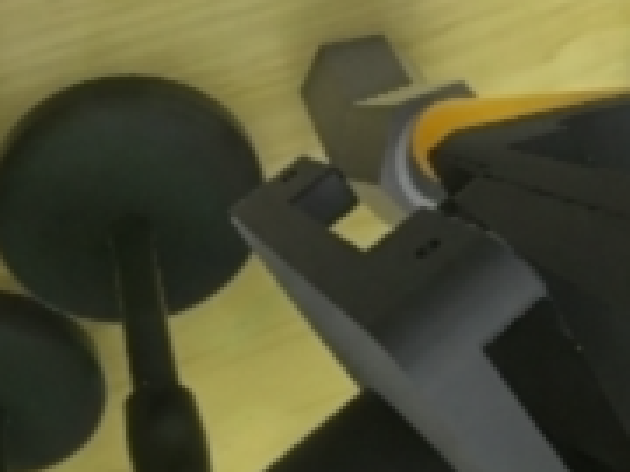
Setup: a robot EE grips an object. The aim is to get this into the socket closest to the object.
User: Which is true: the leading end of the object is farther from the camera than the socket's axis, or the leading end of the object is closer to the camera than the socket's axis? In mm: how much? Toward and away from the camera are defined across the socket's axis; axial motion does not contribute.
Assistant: closer, 7 mm

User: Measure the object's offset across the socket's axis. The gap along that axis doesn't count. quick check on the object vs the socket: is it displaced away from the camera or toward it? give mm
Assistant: toward the camera, 7 mm

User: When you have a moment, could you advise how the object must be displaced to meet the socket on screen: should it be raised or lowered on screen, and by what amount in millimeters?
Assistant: Lowered, 5 mm

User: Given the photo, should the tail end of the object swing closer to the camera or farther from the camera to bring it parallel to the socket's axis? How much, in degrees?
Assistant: 0°

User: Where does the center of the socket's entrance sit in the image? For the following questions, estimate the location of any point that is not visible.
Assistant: [448, 158]

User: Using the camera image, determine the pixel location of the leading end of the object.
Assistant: [447, 141]

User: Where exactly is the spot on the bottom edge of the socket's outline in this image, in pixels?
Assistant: [445, 205]

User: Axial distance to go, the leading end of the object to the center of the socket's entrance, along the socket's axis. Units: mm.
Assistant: 11 mm

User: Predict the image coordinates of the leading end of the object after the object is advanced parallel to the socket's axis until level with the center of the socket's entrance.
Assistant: [431, 140]
